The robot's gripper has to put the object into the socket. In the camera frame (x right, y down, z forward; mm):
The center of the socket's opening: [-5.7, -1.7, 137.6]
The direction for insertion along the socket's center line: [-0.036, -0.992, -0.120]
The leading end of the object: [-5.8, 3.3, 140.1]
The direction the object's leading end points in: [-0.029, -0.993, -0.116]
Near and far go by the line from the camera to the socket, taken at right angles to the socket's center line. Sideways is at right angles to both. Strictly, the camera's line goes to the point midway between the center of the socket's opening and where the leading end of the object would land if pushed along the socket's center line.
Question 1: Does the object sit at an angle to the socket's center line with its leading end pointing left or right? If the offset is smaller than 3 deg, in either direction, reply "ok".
ok
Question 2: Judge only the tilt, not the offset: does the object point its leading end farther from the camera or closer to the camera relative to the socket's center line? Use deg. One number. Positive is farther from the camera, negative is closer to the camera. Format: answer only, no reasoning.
0
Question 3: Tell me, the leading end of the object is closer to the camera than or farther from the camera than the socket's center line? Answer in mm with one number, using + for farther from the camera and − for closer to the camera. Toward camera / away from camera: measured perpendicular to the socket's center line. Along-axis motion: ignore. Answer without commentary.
1.8
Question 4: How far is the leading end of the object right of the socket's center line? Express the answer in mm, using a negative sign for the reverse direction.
-0.2
